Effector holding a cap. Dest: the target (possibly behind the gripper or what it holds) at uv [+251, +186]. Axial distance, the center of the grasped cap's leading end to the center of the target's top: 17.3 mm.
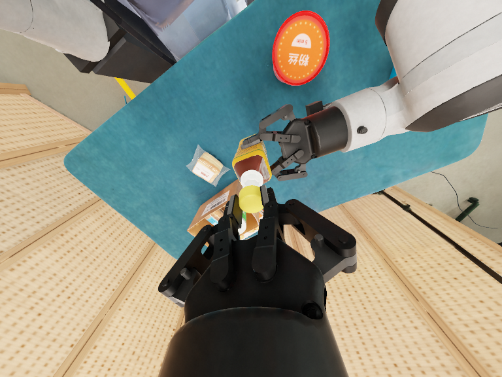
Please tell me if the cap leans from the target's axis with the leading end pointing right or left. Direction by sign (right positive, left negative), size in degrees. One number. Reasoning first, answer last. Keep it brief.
Leading end at (251, 194)
10 mm back along its center line: (251, 200)
If it were straight, that would be at (251, 199)
The difference has a component of 0.6 px right
At about 0.84 px/mm, that's 0.6 / 0.84 = 0.7 mm
Its rear end leans asin(0.7 / 10) = 4° that way, so its leading end points left
Answer: -4
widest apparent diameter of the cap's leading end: 25 px
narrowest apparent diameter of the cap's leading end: 18 px
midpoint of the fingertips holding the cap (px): (250, 199)
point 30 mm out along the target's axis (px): (251, 199)
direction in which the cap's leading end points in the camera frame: [-0.05, -0.64, 0.77]
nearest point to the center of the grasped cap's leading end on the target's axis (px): (251, 193)
